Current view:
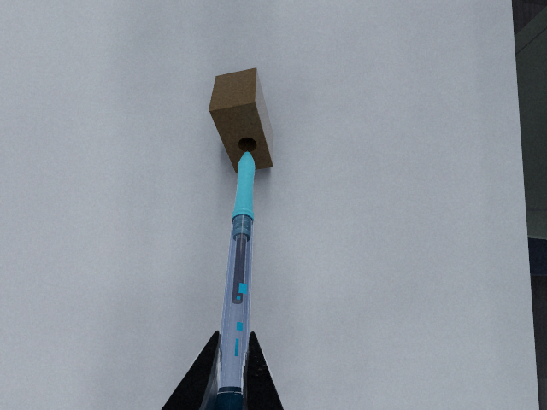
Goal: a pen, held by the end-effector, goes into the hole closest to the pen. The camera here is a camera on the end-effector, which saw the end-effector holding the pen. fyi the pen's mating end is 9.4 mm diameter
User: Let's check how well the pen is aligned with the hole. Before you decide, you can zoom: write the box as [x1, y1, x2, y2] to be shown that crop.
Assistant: [190, 100, 290, 200]
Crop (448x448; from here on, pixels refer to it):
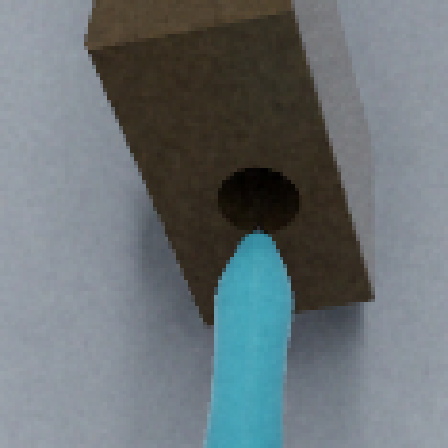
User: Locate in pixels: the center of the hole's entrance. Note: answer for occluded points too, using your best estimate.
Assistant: (258, 201)
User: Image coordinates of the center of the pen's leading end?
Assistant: (259, 220)
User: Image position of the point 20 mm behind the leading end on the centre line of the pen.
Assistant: (252, 321)
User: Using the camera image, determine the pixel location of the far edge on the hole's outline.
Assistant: (256, 232)
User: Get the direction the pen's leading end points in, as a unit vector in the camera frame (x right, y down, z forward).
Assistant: [-0.02, -0.73, 0.68]
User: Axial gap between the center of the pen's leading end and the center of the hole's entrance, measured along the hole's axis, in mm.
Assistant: 6 mm
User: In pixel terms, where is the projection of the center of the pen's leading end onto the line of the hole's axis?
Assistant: (256, 232)
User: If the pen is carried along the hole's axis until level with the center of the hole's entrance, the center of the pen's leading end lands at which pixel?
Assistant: (261, 190)
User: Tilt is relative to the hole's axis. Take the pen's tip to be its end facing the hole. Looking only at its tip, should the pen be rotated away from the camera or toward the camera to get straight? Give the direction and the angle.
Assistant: Toward the camera, 4°
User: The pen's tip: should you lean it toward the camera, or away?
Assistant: toward
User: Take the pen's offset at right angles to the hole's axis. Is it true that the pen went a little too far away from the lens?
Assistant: No
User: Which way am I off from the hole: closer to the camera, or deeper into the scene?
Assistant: Closer to the camera.
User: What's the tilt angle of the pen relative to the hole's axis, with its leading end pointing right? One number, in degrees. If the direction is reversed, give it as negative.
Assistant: 0
